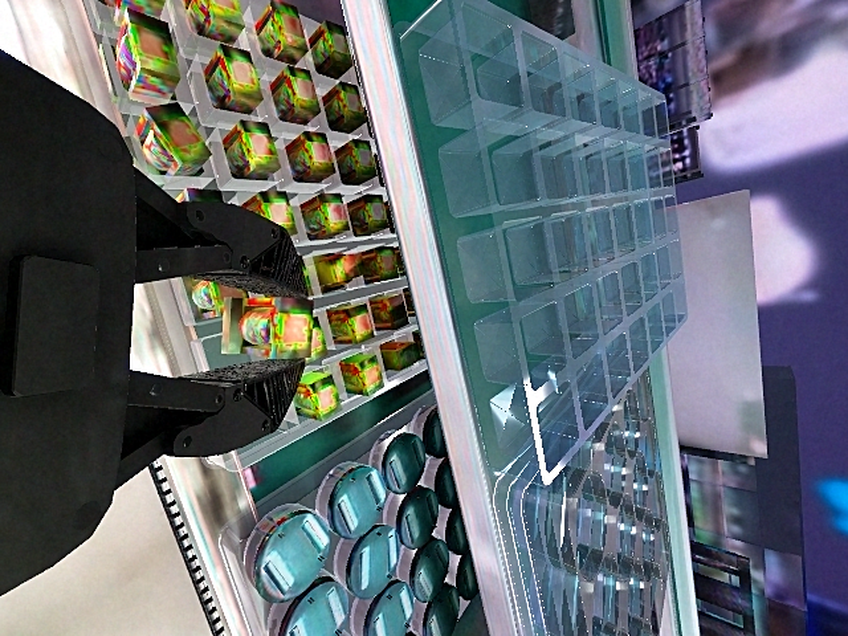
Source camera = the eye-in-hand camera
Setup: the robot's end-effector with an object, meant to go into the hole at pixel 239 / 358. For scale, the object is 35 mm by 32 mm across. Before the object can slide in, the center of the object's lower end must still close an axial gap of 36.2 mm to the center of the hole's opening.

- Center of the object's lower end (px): (249, 325)
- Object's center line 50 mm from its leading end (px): (294, 328)
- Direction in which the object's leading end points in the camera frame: [-0.80, -0.02, 0.61]
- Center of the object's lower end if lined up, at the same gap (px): (261, 359)
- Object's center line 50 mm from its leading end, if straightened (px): (286, 321)
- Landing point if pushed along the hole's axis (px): (228, 327)

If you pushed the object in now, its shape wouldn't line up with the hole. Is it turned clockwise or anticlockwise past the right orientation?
It's turned clockwise past it.

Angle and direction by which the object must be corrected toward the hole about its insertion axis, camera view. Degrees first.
16° counterclockwise

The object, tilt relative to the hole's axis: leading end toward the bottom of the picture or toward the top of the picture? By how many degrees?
Up, 4°

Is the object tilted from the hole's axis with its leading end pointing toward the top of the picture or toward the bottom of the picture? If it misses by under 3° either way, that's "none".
Up

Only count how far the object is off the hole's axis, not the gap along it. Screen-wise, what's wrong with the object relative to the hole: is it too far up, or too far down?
It's too far up on the screen.

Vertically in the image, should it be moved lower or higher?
Lower

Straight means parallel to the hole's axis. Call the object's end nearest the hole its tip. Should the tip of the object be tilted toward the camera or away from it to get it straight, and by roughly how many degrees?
Away from the camera, 5°

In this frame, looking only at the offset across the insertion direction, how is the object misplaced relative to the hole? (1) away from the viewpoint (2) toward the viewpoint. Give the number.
2

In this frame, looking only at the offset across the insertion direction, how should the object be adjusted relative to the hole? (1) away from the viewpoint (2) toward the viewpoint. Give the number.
1
